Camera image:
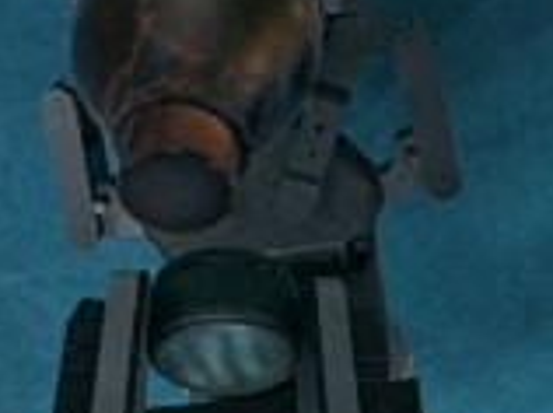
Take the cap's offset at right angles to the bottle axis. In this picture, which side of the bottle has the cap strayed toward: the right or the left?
It has strayed toward the right.
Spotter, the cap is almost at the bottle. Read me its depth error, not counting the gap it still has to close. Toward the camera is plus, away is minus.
-3.0 mm
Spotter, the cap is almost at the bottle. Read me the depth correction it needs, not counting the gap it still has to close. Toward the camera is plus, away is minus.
+3.0 mm
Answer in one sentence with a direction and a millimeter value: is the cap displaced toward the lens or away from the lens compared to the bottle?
It is displaced 3.0 mm away from the lens.
